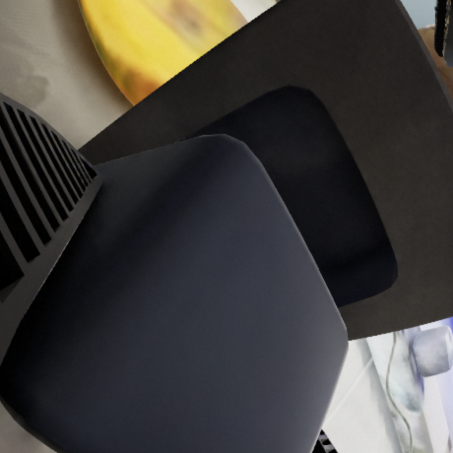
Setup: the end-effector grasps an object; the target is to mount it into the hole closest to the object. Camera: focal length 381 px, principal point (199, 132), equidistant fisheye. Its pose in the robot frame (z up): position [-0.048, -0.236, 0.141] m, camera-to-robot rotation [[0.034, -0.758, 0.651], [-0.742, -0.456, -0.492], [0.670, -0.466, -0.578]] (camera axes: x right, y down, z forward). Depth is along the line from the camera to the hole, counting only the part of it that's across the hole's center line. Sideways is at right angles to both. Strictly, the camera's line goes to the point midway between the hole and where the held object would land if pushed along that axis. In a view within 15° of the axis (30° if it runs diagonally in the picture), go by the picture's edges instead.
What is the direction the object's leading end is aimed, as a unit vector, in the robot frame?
[0.86, -0.47, 0.19]
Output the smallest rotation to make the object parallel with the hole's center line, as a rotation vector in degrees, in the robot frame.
[7, 9, -9]
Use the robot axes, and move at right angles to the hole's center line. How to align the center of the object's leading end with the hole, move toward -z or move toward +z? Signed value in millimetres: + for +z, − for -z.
+2.4
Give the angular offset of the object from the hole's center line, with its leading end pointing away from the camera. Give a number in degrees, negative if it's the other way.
-13.8
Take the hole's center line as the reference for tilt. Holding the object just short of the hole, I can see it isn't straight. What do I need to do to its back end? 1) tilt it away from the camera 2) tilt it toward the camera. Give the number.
2
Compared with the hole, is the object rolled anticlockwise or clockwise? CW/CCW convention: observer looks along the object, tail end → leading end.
Clockwise
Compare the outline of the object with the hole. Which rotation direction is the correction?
Counterclockwise
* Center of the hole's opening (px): (268, 228)
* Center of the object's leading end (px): (214, 262)
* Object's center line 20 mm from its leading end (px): (164, 332)
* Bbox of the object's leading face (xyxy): [74, 113, 368, 345]
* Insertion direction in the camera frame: [0.48, -0.32, 0.82]
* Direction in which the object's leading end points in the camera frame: [0.51, -0.53, 0.68]
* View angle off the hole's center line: 38.3°
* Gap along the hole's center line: 21.6 mm
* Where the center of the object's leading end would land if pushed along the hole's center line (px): (250, 215)
